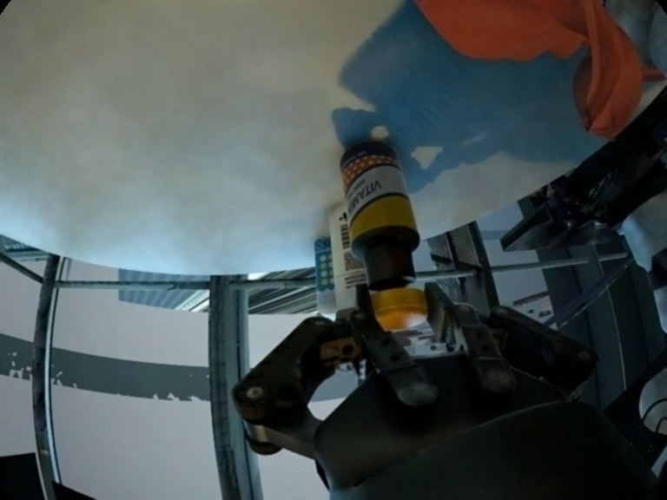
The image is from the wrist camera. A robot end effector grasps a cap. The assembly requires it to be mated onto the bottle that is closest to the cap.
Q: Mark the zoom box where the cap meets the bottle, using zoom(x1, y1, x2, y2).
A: zoom(330, 230, 440, 340)
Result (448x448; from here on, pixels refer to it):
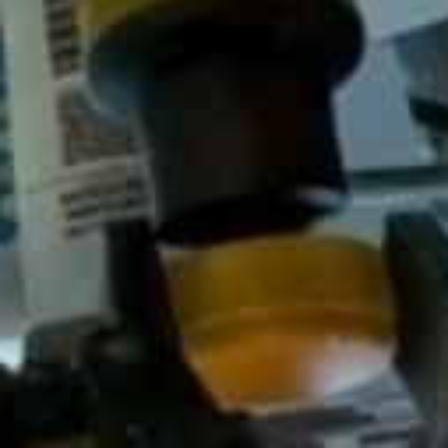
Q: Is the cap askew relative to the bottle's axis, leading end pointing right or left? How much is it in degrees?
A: Right, 1°
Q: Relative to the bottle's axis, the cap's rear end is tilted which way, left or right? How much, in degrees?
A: Left, 1°
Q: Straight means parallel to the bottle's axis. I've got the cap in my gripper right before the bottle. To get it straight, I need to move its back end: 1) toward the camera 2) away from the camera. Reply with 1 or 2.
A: 2
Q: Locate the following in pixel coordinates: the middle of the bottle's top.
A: x=252, y=221
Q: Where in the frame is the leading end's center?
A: x=261, y=283
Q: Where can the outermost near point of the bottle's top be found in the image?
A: x=248, y=193
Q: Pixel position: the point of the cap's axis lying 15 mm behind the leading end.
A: x=272, y=376
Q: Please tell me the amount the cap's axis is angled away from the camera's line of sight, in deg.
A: 71°
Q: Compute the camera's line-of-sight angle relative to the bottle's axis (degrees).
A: 75°
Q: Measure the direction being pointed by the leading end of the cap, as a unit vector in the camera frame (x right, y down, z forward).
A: [-0.04, -0.86, 0.50]
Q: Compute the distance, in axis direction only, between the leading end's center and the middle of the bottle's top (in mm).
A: 10.0 mm
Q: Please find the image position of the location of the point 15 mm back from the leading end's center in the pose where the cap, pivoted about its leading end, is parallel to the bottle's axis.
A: x=274, y=378
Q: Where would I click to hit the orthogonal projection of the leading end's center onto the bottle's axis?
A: x=261, y=283
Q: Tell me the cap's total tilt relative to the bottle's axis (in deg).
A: 7°
